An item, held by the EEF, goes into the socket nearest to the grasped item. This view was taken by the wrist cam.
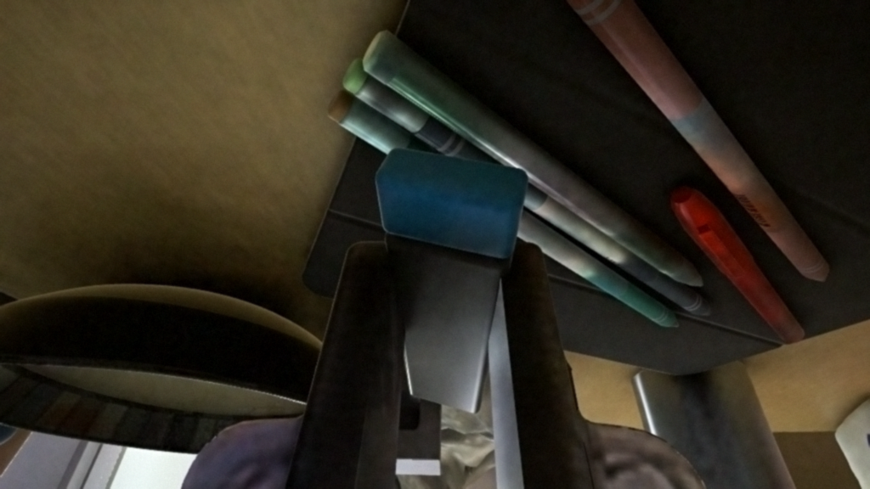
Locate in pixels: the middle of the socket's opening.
(384, 409)
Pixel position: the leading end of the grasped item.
(446, 392)
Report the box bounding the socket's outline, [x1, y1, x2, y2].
[345, 389, 420, 430]
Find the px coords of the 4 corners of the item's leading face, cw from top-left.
(416, 370), (484, 389), (478, 417), (407, 395)
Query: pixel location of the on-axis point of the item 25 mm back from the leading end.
(447, 347)
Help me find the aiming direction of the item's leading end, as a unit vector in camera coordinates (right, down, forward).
[0.01, 0.65, 0.76]
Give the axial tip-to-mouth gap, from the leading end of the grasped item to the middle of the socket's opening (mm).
34.2
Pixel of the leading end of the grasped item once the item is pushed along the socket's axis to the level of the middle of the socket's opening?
(445, 422)
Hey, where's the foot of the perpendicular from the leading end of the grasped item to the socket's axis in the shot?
(368, 376)
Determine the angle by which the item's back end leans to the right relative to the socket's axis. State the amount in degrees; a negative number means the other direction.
0
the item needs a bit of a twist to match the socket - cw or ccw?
ccw
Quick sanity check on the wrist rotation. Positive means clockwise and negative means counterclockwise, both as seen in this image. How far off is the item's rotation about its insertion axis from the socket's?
15°
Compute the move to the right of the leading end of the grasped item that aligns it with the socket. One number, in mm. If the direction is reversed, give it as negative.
-20.2
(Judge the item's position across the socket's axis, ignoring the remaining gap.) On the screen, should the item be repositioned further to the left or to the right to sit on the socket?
It should be repositioned further to the left.
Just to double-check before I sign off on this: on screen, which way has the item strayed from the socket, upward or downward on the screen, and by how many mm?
Downward, 4.3 mm
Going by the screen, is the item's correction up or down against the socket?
The correction is up on the screen.
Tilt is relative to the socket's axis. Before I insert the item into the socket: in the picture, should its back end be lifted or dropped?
Dropped
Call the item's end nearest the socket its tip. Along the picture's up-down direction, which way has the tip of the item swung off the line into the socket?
Downward
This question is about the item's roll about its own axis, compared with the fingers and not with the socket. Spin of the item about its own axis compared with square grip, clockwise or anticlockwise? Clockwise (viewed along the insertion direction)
Clockwise
